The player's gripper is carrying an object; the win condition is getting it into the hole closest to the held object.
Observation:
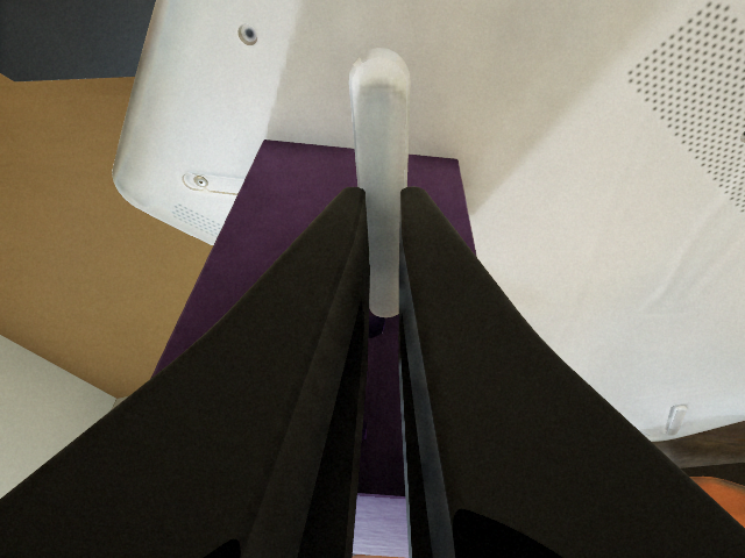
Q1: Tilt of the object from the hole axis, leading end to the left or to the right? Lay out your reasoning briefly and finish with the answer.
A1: Leading end at (385, 316)
30 mm back along its center line: (382, 189)
If it were straight, that would be at (410, 179)
The difference has a component of 27.0 px to the left
At about 7.57 px/mm, that's 27.0 / 7.57 = 3.6 mm
Its rear end leans asin(3.6 / 30) = 7° that way, so its leading end points to the right
Answer: Right
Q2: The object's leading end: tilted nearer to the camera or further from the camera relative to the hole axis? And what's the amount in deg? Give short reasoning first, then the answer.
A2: Leading end at (385, 316)
30 mm back along its center line: (382, 189)
If it were straight, that would be at (410, 179)
The difference has a component of 12.2 px nearer to the camera
At about 4.24 px/mm, that's 12.2 / 4.24 = 2.9 mm
Its rear end leans asin(2.9 / 30) = 6° that way, so its leading end points further from the camera
Answer: 6° further
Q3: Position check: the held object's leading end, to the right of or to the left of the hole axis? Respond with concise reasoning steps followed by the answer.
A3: Leading end at (385, 316), hole at (360, 325)
Gap along the axis ≈ 3.8 mm
Pushed straight in, it lands at (383, 328)
Its miss has a component of 22.9 px to the right
Scale that way ≈ 5.13 px/mm
Offset = 22.9 / 5.13 = 4.5 mm
Answer: Right
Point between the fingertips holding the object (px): (384, 222)
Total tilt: 9°
